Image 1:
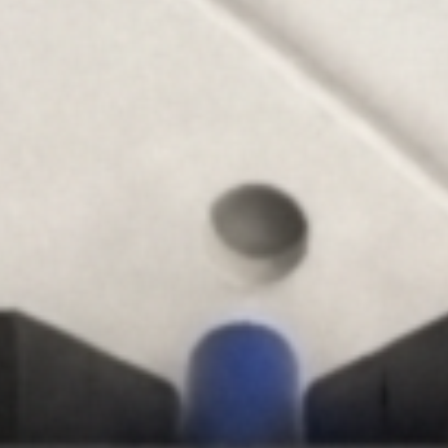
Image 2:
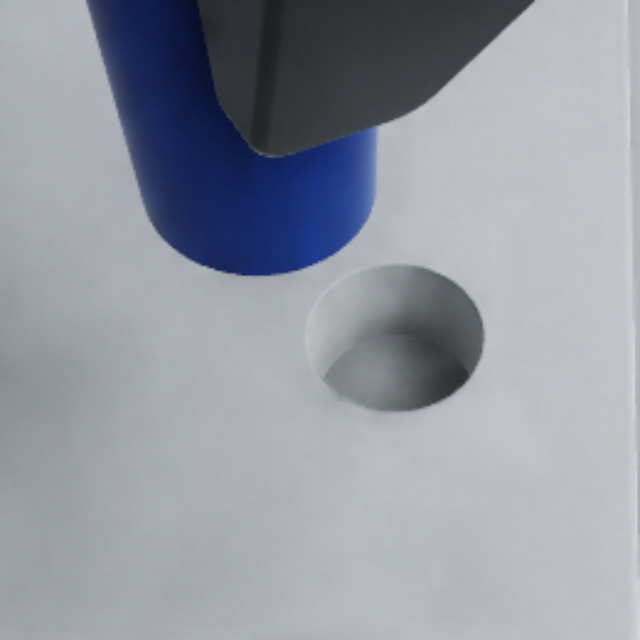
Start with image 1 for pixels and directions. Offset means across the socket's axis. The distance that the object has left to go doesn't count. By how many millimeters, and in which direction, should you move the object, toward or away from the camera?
10.8 mm toward the camera
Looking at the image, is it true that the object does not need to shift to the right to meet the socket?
Yes
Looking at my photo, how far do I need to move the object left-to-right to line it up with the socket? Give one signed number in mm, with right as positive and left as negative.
-2.0 mm
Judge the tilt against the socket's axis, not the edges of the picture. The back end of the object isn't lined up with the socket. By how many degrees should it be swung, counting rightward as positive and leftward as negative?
-3°
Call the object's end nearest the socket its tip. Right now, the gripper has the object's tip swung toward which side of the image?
Left
